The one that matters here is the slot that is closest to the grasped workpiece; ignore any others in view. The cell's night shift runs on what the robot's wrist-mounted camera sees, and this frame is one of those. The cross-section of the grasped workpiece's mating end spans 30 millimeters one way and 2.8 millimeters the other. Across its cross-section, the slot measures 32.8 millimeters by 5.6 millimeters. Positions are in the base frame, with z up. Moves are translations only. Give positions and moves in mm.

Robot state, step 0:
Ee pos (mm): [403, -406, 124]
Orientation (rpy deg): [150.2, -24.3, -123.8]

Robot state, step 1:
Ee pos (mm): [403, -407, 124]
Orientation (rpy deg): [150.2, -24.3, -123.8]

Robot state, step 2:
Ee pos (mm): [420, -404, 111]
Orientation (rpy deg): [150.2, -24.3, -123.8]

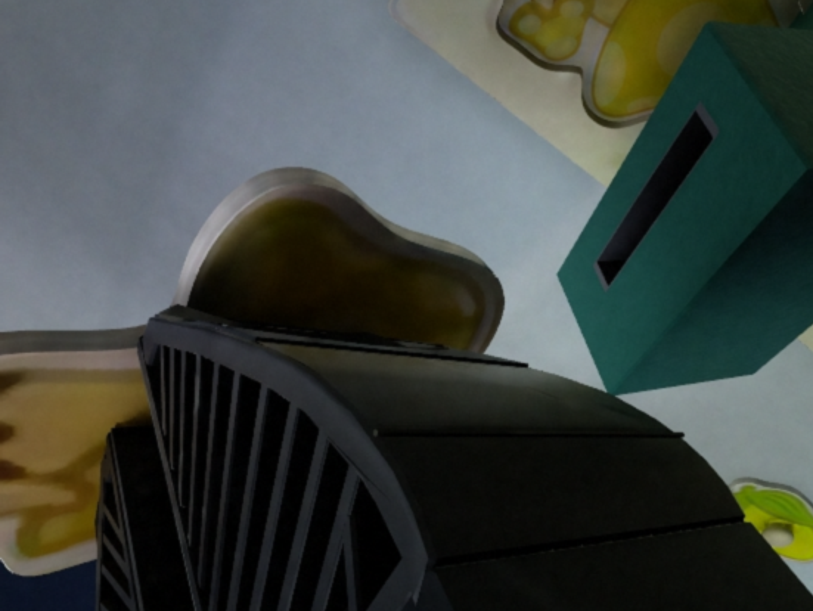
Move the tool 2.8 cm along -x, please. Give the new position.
[392, -404, 111]
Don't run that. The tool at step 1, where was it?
[403, -407, 124]
